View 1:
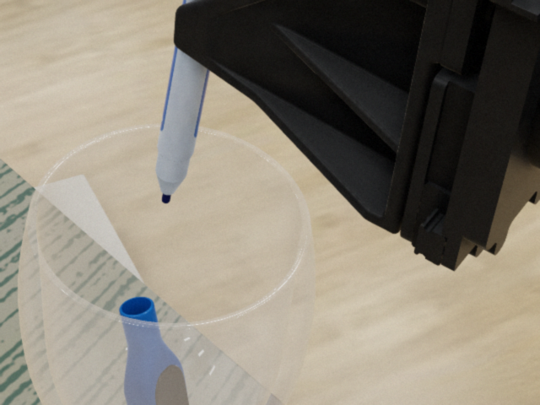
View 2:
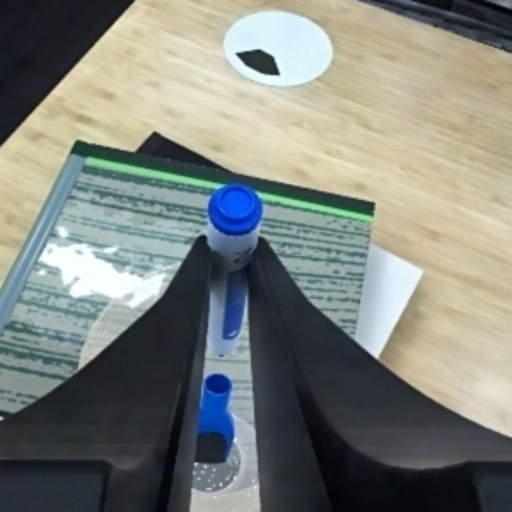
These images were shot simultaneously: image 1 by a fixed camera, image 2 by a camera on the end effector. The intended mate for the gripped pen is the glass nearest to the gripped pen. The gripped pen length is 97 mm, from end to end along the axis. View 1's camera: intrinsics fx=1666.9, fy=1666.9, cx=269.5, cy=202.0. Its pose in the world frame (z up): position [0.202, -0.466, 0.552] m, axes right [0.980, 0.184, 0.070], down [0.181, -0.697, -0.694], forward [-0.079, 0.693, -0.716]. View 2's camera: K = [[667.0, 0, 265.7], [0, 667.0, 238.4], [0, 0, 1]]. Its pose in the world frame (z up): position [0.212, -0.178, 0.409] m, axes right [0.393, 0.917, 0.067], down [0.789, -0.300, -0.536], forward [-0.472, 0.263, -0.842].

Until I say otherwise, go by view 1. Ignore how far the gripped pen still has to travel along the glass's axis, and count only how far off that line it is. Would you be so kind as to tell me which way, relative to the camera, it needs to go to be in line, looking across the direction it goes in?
Toward the camera
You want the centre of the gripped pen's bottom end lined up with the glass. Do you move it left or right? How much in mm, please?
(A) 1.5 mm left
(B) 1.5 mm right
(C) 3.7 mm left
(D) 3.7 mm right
B
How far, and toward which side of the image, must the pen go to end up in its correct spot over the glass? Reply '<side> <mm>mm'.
right 1.5mm
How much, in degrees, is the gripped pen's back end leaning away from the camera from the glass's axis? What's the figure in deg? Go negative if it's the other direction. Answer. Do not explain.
-2
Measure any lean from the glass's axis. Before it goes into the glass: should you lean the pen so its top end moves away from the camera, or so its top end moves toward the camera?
away
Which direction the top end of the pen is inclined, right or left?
It is inclined to the right.
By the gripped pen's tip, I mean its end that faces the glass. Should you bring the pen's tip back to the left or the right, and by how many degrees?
The right, 6°
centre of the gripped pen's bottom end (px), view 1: (165, 201)
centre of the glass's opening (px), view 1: (170, 219)
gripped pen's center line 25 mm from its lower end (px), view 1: (176, 141)
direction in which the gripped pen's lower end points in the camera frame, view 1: [-0.17, 0.66, 0.74]
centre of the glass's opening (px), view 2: (208, 368)
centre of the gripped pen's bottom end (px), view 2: (221, 353)
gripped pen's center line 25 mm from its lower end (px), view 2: (223, 327)
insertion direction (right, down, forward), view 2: [-0.07, 0.54, 0.84]
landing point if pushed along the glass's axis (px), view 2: (221, 355)
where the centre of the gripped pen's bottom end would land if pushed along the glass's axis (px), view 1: (165, 204)
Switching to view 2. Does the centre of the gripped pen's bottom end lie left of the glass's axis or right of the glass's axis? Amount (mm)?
4.0 mm right
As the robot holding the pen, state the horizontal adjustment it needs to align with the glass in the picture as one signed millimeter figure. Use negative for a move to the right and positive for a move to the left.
+4.0 mm
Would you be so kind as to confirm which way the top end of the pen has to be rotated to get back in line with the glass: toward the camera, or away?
Away
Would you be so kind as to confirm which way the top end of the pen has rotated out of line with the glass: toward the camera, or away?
Toward
